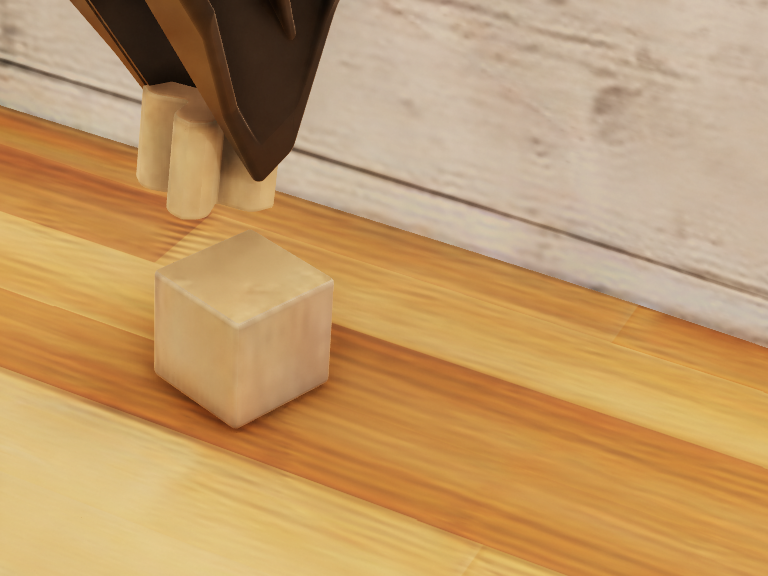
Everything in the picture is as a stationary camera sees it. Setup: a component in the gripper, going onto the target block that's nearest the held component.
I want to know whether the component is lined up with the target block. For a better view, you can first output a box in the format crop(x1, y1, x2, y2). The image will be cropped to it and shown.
crop(0, 0, 460, 460)
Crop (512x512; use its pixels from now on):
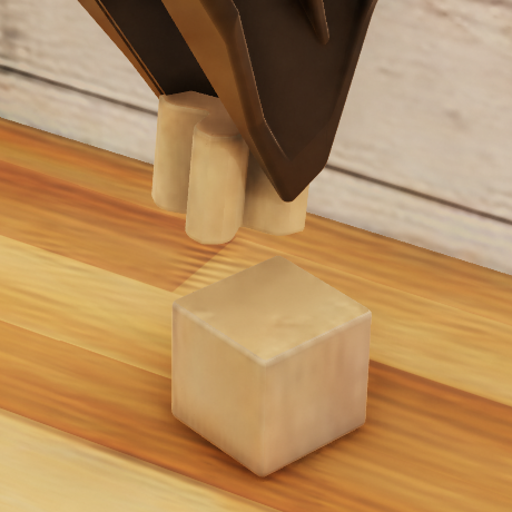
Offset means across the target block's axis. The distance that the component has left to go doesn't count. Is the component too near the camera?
No
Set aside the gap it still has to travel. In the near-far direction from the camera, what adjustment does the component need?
Move it nearer the camera.
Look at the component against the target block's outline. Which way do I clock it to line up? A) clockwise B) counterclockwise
B
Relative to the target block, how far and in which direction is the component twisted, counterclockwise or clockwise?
It's twisted 13.9° clockwise.
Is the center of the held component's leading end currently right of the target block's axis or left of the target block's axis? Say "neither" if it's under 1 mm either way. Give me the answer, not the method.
Left
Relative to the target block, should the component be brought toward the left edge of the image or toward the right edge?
It should be brought toward the right edge.
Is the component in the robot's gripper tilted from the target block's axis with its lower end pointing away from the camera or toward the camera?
Toward
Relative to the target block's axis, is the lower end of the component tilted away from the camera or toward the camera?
Toward
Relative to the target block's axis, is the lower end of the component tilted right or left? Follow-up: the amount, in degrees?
Left, 3.9°
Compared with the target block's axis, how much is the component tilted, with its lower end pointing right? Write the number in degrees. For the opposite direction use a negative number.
-3.9
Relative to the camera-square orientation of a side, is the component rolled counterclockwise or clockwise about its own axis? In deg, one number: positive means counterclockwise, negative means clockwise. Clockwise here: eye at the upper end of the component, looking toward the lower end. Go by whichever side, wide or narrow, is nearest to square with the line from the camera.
+29.3
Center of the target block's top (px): [272, 303]
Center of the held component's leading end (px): [226, 215]
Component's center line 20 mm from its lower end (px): [234, 128]
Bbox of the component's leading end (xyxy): [145, 183, 308, 250]
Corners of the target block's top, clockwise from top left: [169, 298], [279, 250], [375, 308], [265, 361]
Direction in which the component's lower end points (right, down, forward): [-0.13, 0.88, 0.46]
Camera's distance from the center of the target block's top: 44.9 cm
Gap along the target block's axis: 12 mm
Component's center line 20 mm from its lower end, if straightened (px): [227, 131]
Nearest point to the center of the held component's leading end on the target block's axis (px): [273, 255]
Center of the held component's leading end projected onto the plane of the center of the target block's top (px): [225, 263]
